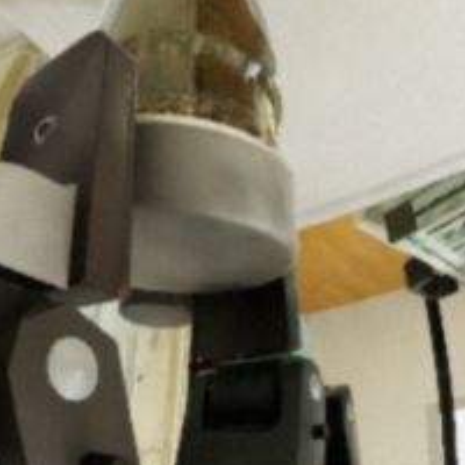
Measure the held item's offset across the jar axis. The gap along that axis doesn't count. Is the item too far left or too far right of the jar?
left

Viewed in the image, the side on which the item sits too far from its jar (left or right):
Left

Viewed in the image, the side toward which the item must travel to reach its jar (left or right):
Right

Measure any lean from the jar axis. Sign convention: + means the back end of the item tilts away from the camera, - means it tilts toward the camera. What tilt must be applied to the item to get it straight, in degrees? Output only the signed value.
-10

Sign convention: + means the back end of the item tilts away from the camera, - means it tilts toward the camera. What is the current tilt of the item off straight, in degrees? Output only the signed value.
+10

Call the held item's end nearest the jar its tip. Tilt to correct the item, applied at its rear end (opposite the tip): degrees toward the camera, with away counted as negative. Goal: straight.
10°
